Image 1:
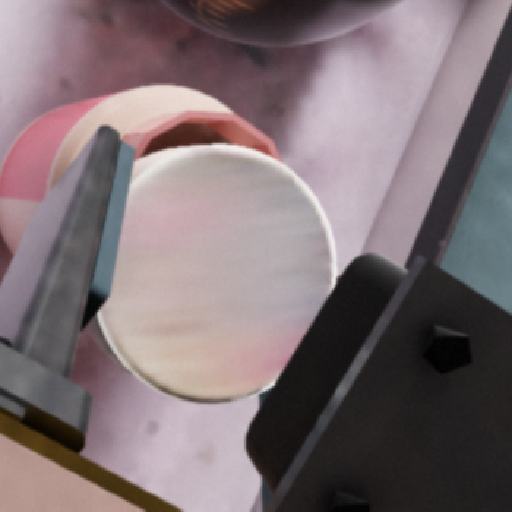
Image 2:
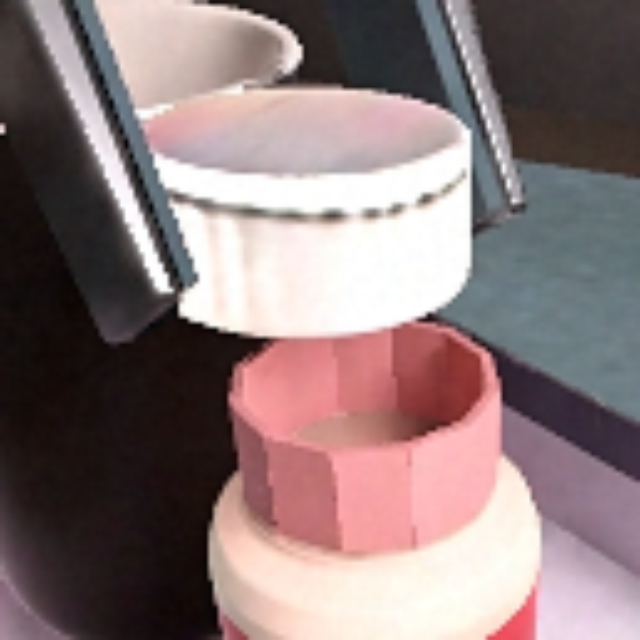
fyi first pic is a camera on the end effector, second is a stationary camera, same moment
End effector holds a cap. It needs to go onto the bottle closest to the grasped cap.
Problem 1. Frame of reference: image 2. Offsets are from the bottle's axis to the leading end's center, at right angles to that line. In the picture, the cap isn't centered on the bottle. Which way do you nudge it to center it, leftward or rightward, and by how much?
Rightward, 5.3 mm
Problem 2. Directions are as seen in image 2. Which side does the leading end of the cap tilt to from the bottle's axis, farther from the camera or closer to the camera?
Closer
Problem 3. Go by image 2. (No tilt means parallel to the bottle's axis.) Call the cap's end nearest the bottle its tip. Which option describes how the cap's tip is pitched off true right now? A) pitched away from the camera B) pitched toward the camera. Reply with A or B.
B
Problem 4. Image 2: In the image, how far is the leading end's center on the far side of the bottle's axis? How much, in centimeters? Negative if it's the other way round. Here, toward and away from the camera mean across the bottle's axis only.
1.13
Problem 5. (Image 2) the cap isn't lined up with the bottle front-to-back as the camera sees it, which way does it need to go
forward, toward the camera
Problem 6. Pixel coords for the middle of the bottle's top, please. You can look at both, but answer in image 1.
(207,203)
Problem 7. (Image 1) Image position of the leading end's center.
(187,264)
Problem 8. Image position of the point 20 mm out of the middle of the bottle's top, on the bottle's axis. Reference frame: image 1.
(248,206)
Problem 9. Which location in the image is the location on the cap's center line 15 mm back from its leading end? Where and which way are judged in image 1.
(214,271)
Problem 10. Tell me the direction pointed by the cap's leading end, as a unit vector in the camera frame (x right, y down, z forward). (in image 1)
[-0.37, 0.11, 0.92]
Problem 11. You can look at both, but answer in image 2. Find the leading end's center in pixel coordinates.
(315,273)
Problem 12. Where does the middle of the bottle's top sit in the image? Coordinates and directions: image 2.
(365,378)
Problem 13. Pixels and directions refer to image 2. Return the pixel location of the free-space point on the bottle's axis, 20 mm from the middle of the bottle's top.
(354,232)
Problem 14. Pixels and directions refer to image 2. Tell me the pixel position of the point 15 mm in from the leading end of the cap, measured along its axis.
(306,159)
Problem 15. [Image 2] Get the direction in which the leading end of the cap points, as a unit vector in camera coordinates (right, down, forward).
[-0.03, 0.82, 0.58]
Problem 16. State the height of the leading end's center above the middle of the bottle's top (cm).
0.99 cm
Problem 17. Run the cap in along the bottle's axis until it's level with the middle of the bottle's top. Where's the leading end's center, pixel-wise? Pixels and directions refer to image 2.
(321,339)
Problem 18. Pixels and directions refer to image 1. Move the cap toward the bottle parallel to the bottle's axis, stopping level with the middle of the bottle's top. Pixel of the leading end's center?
(170,260)
